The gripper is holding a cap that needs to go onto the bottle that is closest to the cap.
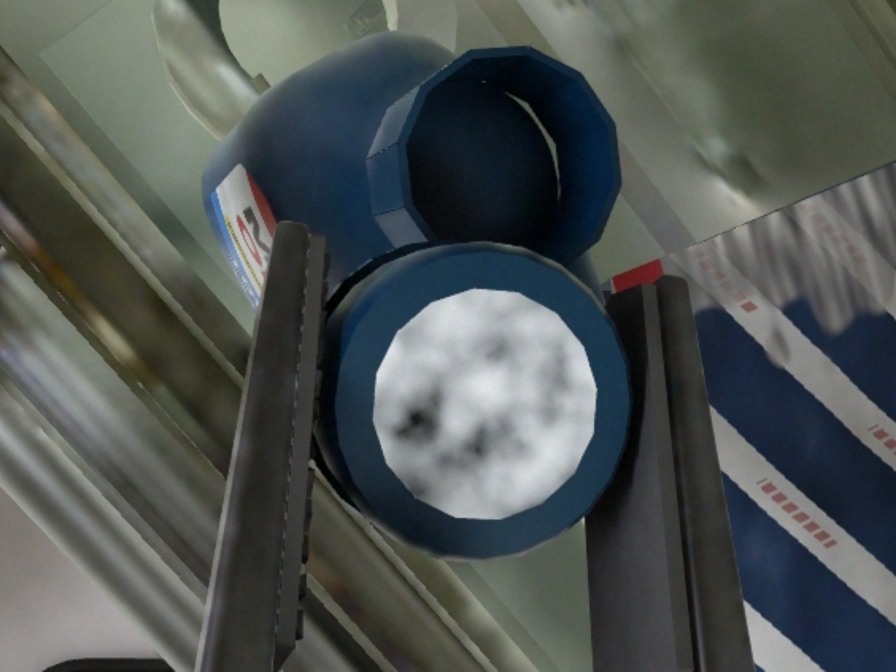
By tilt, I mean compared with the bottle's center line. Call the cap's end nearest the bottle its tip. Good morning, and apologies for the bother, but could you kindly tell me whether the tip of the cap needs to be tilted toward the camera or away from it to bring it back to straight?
Toward
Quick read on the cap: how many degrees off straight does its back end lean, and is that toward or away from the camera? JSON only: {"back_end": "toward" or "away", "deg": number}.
{"back_end": "toward", "deg": 3}
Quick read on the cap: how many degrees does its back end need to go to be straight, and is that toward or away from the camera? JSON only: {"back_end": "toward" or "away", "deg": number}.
{"back_end": "away", "deg": 3}
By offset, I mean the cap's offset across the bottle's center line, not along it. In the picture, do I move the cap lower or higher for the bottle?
Move it higher in the picture.
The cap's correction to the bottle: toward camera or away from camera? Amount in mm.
Away from camera, 13.8 mm.
